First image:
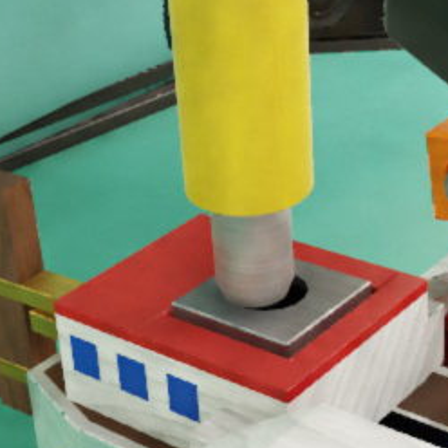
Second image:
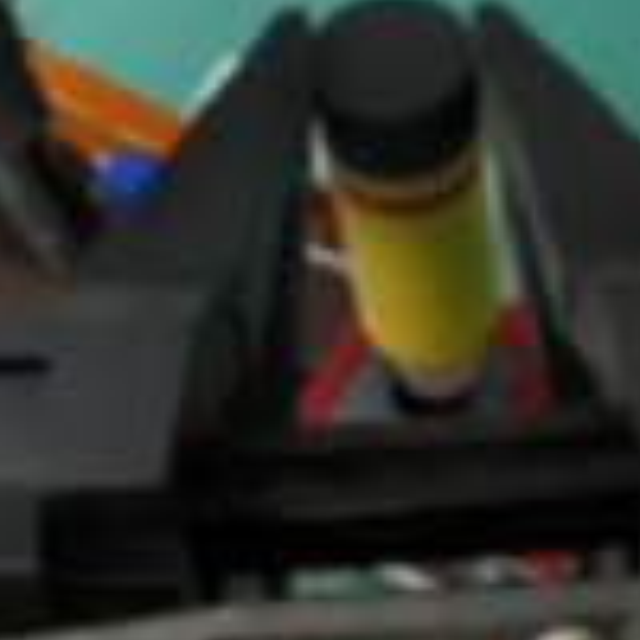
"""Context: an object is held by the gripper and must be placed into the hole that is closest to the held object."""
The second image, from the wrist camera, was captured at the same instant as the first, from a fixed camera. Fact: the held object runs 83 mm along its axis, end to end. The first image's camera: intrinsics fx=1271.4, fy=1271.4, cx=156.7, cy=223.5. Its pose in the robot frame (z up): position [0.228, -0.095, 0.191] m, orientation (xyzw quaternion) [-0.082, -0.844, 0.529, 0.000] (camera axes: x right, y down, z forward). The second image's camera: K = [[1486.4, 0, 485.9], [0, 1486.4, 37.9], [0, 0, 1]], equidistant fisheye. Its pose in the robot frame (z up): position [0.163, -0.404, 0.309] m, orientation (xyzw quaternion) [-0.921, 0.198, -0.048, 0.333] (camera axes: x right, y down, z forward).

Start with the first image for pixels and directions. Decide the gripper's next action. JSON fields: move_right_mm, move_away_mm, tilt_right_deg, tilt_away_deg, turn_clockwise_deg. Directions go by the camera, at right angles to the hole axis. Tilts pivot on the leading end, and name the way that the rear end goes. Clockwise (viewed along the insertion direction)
{"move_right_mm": 2.1, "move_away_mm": 2.2, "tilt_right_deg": 0, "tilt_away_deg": 3, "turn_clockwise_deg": 0}
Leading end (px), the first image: [255, 290]
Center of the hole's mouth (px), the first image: [267, 290]
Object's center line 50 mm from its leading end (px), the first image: [239, 26]
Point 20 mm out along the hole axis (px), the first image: [261, 190]
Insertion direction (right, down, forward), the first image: [0.09, 0.89, 0.44]
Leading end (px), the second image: [439, 370]
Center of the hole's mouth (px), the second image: [431, 387]
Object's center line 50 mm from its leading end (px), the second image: [412, 202]
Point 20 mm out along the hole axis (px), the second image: [421, 333]
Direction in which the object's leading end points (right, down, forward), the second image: [0.05, 0.67, 0.74]
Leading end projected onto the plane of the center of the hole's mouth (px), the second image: [440, 373]
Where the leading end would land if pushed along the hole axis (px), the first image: [255, 296]
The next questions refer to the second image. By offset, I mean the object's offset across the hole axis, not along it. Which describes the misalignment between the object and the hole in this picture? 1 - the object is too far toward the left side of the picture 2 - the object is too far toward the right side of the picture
2
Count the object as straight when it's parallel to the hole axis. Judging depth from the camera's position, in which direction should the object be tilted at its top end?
Toward the camera's position
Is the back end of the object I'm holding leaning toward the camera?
No.
